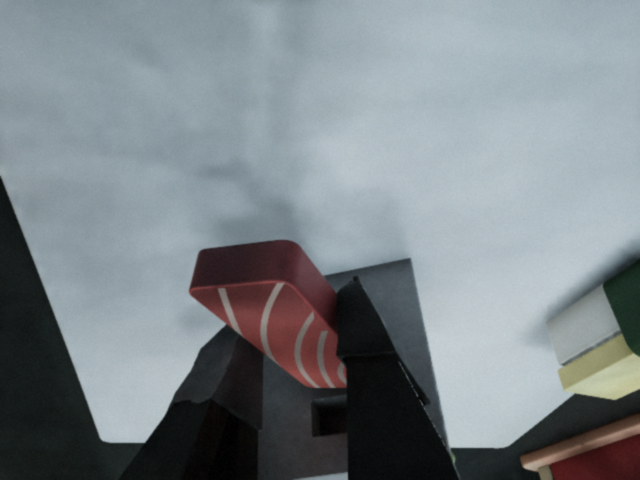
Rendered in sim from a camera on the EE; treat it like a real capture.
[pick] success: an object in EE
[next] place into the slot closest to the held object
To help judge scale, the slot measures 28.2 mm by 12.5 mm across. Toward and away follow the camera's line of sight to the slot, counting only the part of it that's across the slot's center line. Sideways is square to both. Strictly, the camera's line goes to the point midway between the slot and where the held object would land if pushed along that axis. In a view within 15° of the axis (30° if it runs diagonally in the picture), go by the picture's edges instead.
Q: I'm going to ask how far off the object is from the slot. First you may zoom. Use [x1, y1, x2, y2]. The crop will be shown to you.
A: [150, 140, 490, 480]
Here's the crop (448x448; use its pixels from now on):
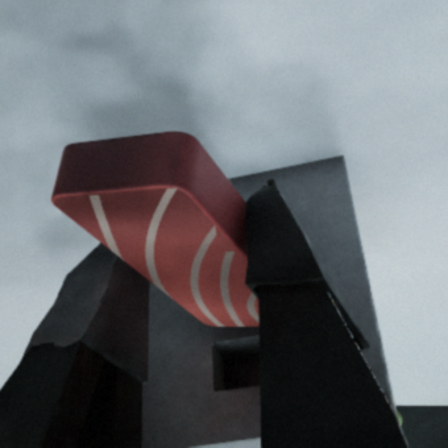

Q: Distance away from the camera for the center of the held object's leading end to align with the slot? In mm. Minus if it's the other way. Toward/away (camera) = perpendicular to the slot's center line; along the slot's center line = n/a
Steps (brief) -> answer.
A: Leading end at [258, 306], slot at [268, 358]
Gap along the axis ≈ 4.6 mm
Pushed straight in, it lands at [262, 313]
Its miss has a component of 40.7 px farther from the camera
Scale that way ≈ 3.72 px/mm
Offset = 40.7 / 3.72 = 10.9 mm
Answer: -10.9

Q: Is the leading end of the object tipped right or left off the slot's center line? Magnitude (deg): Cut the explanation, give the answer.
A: right, 7°

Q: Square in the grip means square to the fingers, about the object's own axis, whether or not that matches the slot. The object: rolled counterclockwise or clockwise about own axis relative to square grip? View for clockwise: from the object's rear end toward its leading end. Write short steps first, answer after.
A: Across its leading end, its midline runs from [256, 327] to [259, 285]
Square in the fingers, that would run from [260, 326] to [256, 286]
So it's rolled about 10° clockwise
Answer: clockwise

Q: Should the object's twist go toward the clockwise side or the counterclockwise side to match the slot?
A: counterclockwise

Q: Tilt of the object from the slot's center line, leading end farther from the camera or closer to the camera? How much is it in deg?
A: farther, 3°

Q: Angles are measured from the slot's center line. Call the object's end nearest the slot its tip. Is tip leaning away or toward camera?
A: away

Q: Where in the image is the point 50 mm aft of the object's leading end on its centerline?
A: [176, 224]

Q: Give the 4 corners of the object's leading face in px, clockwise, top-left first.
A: [214, 287], [307, 284], [305, 326], [210, 327]

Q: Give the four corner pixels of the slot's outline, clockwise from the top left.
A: [211, 342], [321, 324], [328, 374], [213, 392]

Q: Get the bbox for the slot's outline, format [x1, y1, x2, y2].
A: [211, 324, 328, 392]

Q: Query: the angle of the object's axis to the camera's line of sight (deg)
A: 26°

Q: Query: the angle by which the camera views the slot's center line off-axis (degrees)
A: 25°

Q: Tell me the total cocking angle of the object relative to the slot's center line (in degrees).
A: 8°
